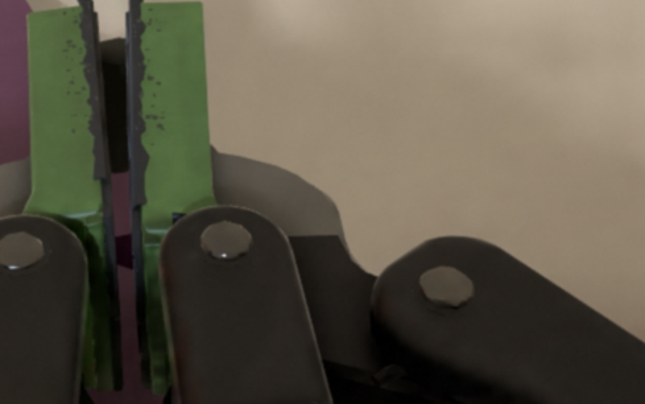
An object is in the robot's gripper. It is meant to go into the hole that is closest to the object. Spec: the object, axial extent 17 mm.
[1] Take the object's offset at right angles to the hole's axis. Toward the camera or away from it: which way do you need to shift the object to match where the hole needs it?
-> Away

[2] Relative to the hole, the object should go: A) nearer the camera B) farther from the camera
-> B

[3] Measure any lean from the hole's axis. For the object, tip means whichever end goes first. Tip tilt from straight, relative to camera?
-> 6.9° toward the camera.

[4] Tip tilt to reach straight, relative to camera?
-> 6.9° away from the camera.

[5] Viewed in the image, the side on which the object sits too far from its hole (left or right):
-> Left

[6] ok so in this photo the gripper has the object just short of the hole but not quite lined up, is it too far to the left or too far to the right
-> too far to the left

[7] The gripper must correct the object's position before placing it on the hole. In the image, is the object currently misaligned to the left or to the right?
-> To the left
